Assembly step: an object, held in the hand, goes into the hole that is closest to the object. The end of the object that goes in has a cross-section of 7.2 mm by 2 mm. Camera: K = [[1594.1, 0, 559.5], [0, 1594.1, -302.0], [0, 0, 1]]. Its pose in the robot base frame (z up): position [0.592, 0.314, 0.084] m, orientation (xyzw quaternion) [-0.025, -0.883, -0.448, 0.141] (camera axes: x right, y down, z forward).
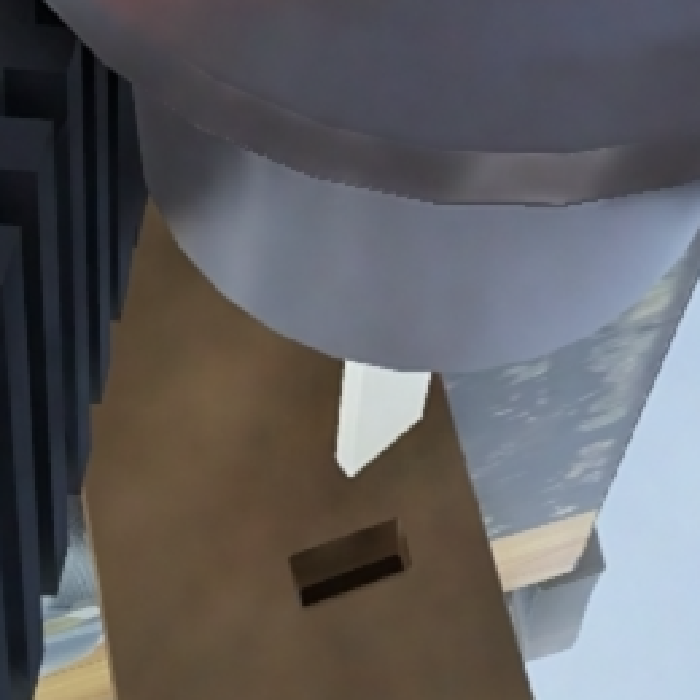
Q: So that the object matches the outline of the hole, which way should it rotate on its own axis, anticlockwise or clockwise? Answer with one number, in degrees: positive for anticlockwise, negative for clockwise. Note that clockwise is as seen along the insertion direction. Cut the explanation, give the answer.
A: -22
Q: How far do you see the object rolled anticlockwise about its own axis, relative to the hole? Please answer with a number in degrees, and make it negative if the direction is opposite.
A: 22
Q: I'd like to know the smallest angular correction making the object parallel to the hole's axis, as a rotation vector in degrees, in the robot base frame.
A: [-3, 0, 4]
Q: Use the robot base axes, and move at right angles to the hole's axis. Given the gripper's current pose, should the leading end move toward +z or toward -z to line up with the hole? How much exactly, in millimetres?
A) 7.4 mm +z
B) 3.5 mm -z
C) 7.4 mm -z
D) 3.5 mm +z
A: A
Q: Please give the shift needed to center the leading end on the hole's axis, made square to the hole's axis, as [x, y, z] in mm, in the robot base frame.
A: [3.8, 0.0, 7.4]
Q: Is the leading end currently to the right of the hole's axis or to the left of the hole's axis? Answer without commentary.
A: Right
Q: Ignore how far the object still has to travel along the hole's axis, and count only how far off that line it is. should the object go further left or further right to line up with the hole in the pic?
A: further left
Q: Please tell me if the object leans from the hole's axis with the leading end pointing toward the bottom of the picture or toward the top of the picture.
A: Down
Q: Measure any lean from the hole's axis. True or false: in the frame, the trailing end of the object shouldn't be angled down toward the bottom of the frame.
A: False
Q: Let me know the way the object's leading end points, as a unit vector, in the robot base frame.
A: [0.07, 1.00, 0.06]
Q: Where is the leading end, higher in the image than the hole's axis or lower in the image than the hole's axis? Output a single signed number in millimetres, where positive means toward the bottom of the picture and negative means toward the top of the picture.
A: -8.2
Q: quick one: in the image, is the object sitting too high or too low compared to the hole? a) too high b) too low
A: a
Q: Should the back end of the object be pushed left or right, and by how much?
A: Left, 3°
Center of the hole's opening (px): (350, 561)
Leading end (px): (379, 437)
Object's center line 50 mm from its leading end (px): (423, 159)
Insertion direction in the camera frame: [-0.08, 0.60, 0.80]
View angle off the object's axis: 16 degrees
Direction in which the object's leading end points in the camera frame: [-0.13, 0.65, 0.75]
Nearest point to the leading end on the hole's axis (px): (349, 553)
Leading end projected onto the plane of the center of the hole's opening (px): (379, 447)
